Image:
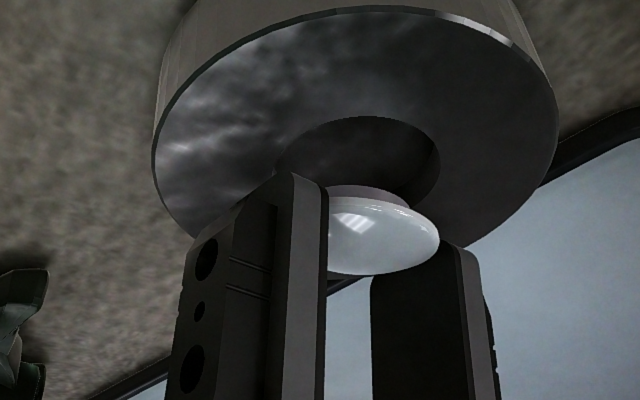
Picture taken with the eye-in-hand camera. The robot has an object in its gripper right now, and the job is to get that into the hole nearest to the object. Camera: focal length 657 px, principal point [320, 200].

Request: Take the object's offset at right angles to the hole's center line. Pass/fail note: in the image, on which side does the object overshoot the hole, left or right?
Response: Left
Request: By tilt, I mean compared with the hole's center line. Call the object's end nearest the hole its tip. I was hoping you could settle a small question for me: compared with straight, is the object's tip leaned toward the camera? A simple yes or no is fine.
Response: Yes
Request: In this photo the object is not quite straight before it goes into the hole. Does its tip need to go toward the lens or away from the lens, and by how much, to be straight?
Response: Away from the lens, 11°
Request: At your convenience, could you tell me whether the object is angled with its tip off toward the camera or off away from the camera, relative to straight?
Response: Toward
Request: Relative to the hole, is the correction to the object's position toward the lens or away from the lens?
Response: Toward the lens
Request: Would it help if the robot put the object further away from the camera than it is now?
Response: No
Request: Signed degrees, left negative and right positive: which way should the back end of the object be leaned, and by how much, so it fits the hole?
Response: +11°
